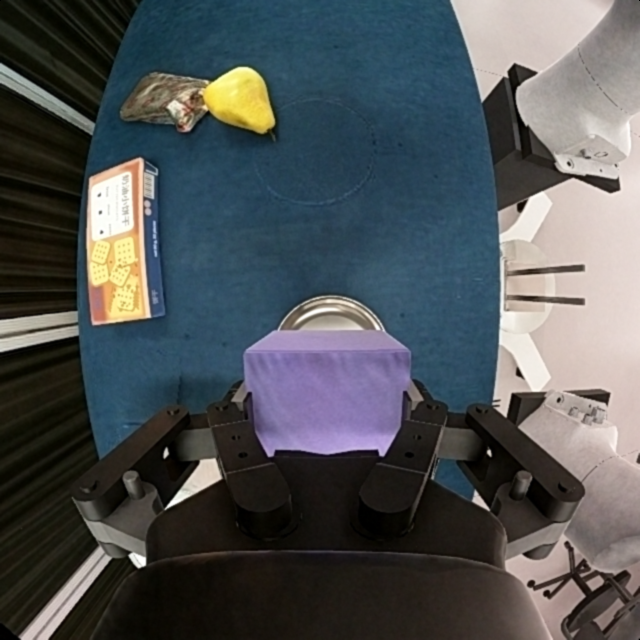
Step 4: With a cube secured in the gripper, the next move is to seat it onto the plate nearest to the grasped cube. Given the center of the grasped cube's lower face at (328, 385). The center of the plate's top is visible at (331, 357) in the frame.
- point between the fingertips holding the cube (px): (327, 390)
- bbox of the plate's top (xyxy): [283, 309, 378, 402]
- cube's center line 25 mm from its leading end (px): (328, 398)
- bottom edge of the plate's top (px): (330, 402)
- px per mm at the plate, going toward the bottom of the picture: 0.9
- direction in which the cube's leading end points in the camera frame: [0.02, -0.09, 1.00]
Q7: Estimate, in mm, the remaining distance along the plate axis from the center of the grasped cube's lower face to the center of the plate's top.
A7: Can't tell exactly from nearly end-on: probably 133 to 169 mm. A look from the side would help.
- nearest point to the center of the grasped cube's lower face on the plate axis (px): (331, 406)
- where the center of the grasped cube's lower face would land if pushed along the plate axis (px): (329, 344)
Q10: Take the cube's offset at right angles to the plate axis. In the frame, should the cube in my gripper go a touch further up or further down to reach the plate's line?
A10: down
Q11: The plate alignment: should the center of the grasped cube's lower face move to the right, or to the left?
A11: right
